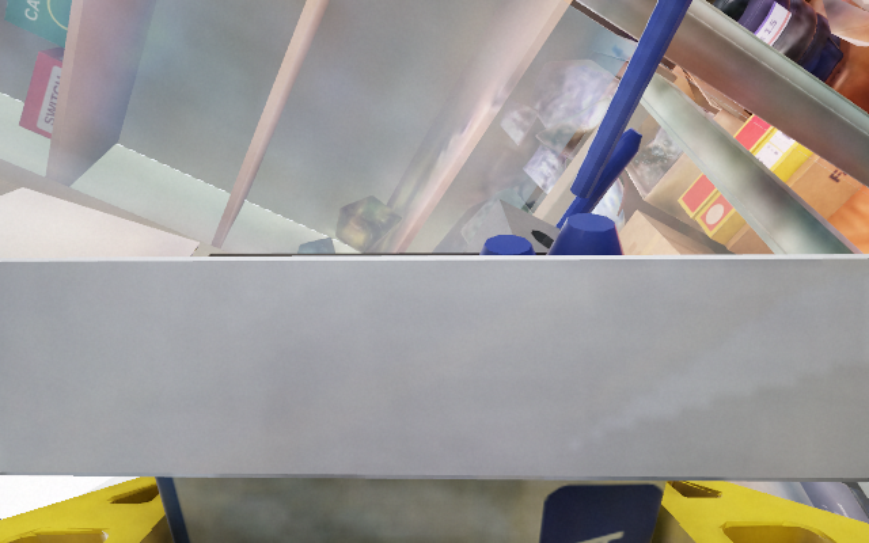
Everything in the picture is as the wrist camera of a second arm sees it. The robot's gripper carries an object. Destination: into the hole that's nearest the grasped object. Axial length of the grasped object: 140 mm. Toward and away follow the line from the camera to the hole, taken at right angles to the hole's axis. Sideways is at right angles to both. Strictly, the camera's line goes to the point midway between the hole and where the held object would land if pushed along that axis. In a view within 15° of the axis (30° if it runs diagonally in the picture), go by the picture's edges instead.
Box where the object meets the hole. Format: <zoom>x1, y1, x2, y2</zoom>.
<zoom>480, 90, 640, 250</zoom>
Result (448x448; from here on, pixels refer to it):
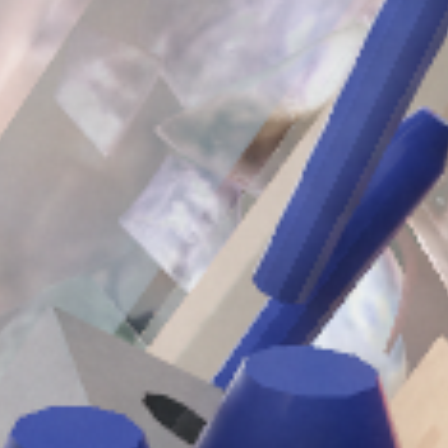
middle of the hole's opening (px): (185, 423)
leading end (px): (279, 286)
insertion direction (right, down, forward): [-0.48, 0.76, 0.43]
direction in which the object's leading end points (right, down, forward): [-0.25, 0.73, 0.64]
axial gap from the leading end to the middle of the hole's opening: 21.7 mm
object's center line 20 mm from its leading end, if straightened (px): (371, 158)
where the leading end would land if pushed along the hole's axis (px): (187, 414)

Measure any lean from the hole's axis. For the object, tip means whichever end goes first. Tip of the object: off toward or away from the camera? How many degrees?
Away, 16°

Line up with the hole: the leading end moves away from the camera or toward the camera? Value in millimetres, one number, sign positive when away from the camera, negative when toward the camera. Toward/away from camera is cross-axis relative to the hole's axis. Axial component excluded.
-3.9

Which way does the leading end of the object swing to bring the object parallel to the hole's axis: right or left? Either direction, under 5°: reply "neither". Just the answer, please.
left

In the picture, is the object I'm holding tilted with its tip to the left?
No
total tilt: 18°
